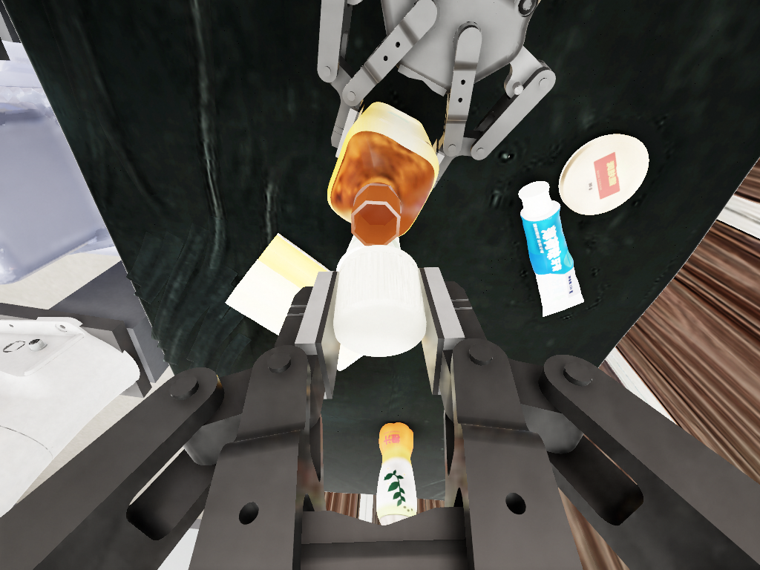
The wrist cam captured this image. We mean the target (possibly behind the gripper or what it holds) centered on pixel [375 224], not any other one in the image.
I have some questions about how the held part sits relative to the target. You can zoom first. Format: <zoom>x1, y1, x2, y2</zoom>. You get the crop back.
<zoom>220, 120, 460, 360</zoom>
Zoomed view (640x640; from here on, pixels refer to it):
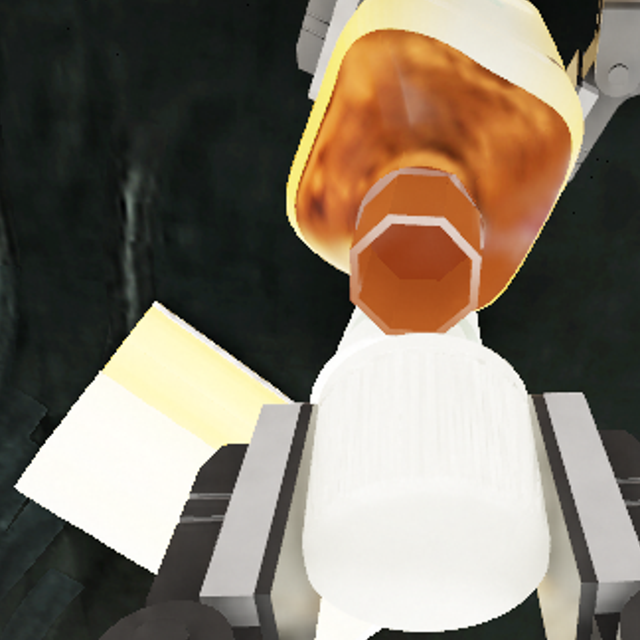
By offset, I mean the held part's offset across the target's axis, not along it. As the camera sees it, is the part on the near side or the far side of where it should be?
the far side
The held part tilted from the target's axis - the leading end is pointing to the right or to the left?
Left
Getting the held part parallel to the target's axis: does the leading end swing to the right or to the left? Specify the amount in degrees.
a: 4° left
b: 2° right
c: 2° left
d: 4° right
d
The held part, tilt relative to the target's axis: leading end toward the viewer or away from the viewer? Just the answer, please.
Toward
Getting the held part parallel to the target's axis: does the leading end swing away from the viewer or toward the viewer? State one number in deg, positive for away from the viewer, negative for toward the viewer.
9
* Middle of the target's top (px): (415, 279)
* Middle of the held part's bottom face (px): (423, 417)
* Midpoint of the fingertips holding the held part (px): (425, 484)
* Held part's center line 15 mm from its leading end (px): (425, 500)
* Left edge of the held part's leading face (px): (317, 411)
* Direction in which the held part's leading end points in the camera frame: [-0.02, -0.70, 0.71]
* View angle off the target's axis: 24°
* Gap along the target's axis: 33.7 mm
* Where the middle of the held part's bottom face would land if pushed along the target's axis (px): (432, 309)
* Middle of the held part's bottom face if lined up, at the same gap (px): (401, 382)
